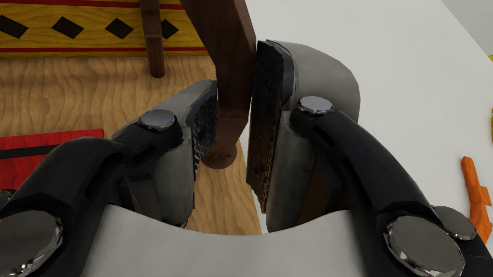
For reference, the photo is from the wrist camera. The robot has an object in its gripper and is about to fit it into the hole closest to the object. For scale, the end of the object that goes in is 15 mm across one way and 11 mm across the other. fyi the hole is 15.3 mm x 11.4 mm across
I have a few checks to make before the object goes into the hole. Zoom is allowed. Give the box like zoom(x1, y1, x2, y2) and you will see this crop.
zoom(160, 90, 260, 190)
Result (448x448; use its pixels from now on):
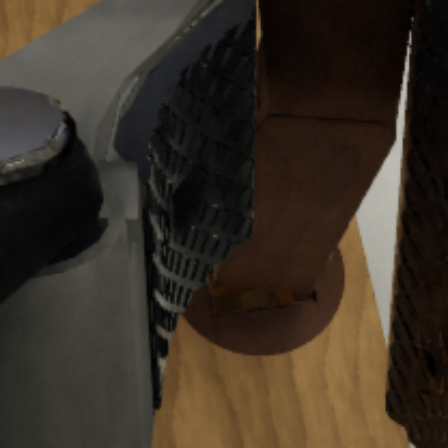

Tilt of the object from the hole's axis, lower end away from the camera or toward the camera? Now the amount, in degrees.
5° away

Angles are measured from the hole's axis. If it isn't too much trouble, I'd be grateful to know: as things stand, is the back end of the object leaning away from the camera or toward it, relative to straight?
Toward

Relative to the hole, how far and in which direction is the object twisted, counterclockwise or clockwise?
It's twisted 12° clockwise.

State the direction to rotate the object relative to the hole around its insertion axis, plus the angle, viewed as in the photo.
counterclockwise, 12°
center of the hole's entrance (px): [258, 271]
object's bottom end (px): [261, 263]
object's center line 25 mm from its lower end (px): [282, 207]
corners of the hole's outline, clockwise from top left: [202, 242], [299, 231], [314, 299], [214, 312]
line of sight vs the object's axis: 19°
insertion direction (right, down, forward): [-0.23, 0.42, 0.88]
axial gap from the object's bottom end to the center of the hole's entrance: 3 mm
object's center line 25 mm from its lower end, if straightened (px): [286, 192]
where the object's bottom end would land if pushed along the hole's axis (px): [258, 271]
